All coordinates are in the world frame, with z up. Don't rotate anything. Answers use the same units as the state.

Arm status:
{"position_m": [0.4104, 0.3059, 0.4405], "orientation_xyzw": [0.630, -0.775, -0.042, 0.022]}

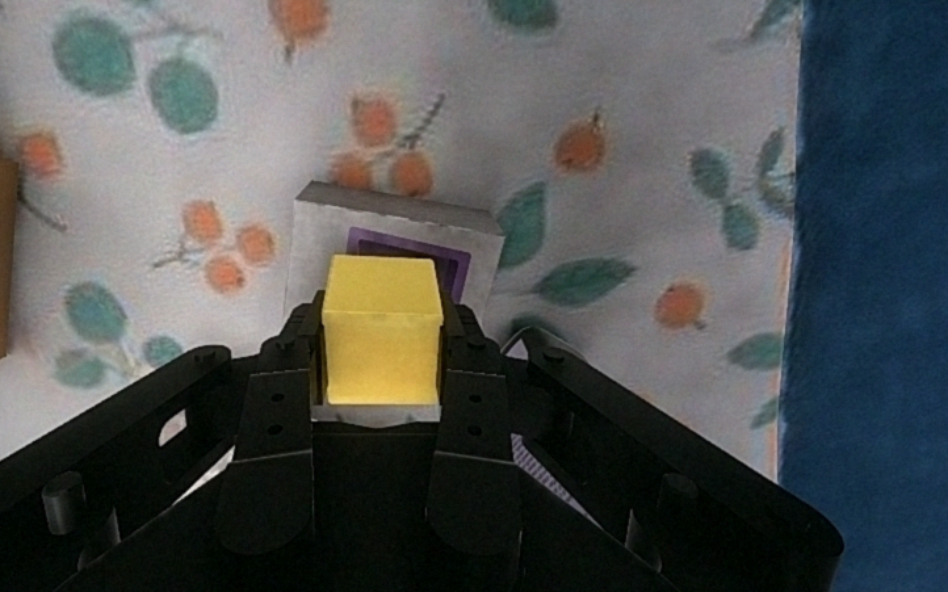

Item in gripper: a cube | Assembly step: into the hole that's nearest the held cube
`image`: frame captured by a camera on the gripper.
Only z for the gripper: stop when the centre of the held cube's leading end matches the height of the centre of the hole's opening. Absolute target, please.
[0.4104, 0.3059, 0.4279]
